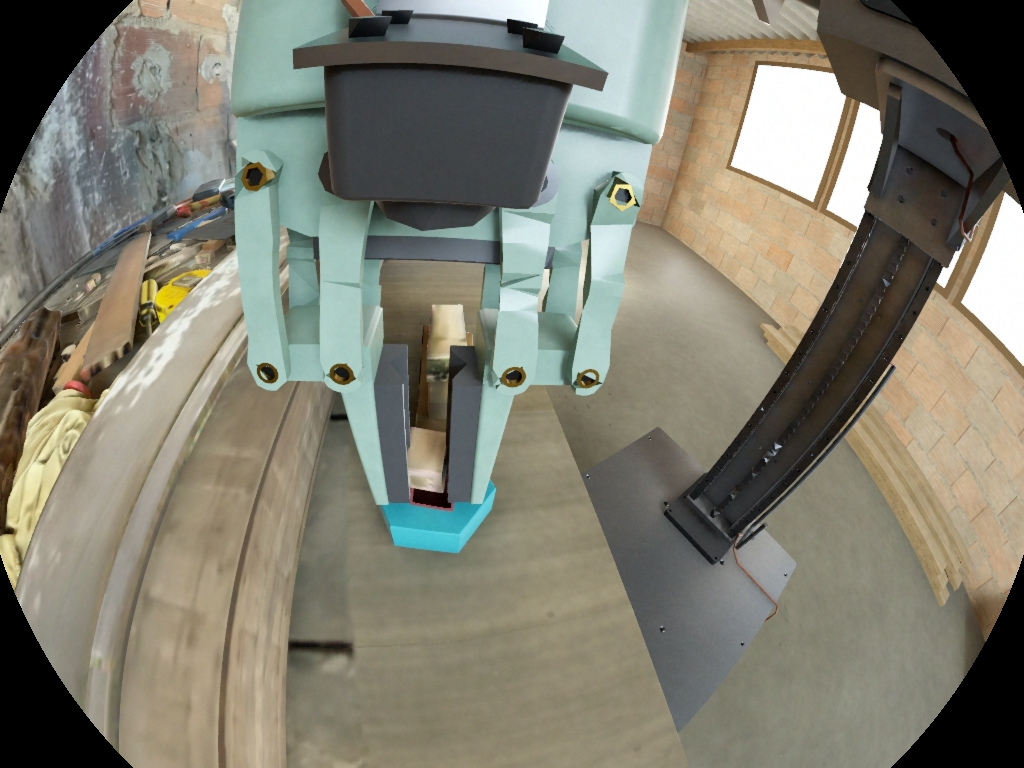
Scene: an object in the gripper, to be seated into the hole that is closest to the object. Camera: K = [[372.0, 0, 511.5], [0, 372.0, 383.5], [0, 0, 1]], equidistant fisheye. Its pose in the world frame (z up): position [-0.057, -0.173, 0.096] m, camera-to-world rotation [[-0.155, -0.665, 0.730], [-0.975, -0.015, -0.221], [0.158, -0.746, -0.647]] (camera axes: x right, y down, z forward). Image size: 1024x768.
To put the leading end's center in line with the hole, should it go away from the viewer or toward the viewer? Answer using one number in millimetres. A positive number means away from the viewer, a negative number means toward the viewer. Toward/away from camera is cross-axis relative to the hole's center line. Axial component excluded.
-4

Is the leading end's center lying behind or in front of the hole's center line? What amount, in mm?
behind, 4 mm

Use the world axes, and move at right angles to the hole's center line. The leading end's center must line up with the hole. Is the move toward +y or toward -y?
-y

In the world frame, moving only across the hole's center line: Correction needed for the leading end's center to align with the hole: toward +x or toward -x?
-x

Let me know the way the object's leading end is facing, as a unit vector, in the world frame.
[0.00, 0.00, -1.00]

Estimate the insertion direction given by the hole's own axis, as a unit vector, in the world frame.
[0.00, 0.00, -1.00]
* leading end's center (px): (427, 468)
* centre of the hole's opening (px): (431, 481)
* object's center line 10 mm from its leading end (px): (426, 452)
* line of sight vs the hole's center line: 33°
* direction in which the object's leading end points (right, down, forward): [-0.16, 0.75, 0.65]
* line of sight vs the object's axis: 35°
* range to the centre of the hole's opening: 14.4 cm
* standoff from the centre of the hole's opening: 3 mm
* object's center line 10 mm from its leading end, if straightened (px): (426, 452)
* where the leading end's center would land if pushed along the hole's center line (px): (427, 472)
